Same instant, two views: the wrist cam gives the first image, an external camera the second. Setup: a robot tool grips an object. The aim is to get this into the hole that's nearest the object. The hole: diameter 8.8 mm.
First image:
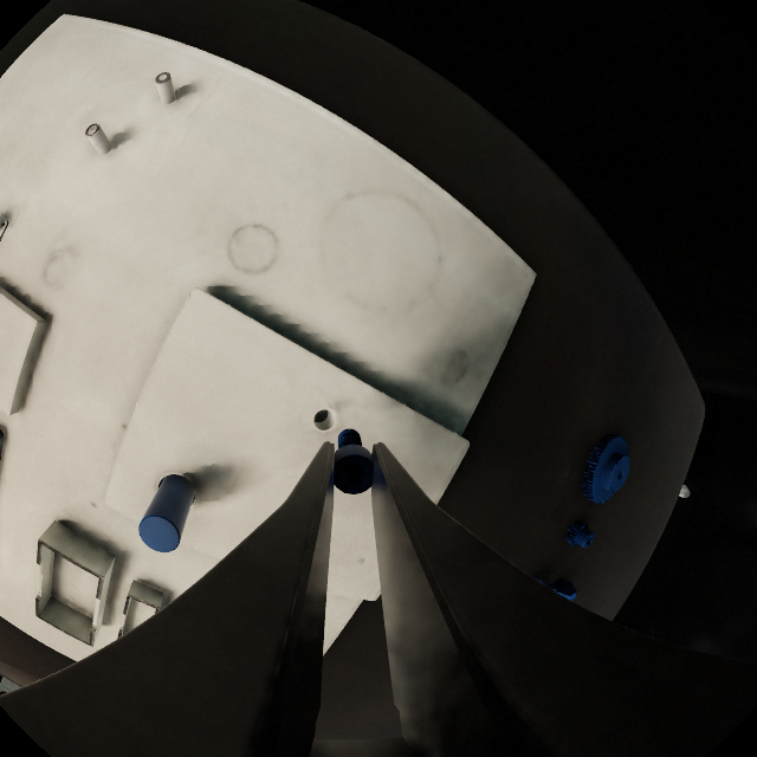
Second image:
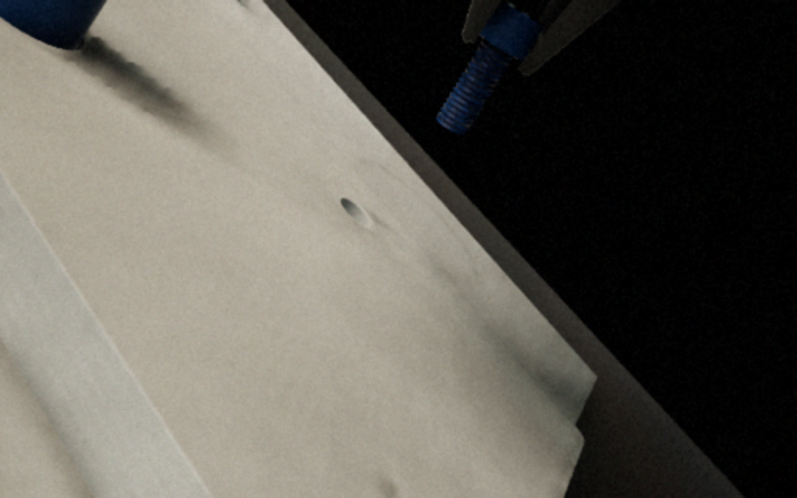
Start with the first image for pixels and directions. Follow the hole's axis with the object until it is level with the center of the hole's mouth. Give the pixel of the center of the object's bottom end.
(330, 418)
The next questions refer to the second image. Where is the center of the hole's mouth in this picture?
(355, 211)
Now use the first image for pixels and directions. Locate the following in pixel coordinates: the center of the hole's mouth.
(324, 420)
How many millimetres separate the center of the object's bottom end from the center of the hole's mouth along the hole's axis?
30.1 mm
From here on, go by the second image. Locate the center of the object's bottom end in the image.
(450, 126)
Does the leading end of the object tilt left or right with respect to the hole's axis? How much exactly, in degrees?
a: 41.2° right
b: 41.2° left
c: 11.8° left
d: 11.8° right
d
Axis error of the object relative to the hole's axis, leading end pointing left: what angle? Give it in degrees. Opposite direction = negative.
-11.8
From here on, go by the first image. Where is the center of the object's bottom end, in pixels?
(349, 438)
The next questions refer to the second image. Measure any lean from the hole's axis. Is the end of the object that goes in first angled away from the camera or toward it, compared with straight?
away
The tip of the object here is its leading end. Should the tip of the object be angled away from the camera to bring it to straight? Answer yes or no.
no
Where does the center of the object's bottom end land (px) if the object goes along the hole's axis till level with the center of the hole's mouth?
(364, 217)
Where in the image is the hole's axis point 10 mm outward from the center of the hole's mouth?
(383, 182)
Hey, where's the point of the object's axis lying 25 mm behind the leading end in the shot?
(513, 24)
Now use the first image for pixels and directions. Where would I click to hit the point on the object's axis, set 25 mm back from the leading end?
(353, 470)
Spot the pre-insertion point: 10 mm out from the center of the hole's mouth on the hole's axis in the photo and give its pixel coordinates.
(329, 425)
